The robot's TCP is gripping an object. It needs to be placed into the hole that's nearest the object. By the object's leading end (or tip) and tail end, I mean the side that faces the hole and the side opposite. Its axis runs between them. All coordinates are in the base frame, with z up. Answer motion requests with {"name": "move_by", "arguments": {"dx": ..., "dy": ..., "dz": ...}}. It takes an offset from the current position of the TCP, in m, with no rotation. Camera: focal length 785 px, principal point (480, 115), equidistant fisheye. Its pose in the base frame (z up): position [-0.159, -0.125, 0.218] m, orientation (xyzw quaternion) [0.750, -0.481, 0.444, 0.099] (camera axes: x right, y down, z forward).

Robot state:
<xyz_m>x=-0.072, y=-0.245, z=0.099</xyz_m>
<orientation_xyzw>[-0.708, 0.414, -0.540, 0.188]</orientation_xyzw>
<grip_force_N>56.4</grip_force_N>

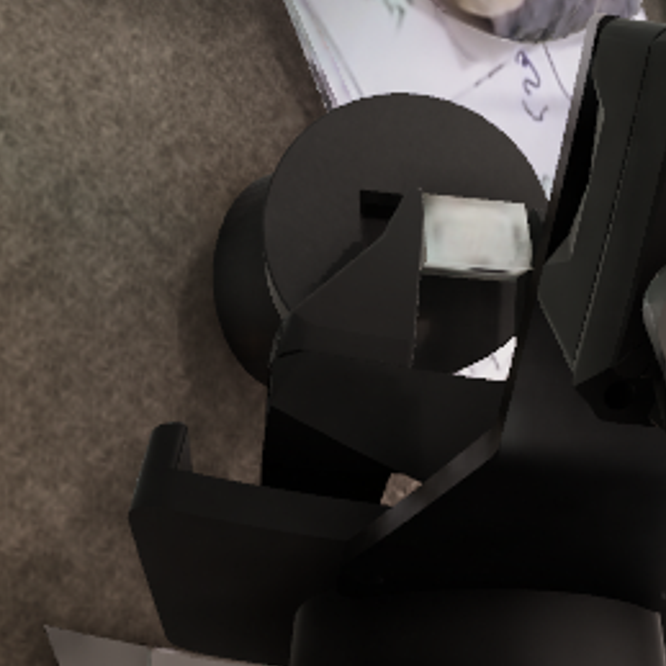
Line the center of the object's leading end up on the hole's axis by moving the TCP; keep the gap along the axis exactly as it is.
{"name": "move_by", "arguments": {"dx": 0.004, "dy": 0.011, "dz": -0.007}}
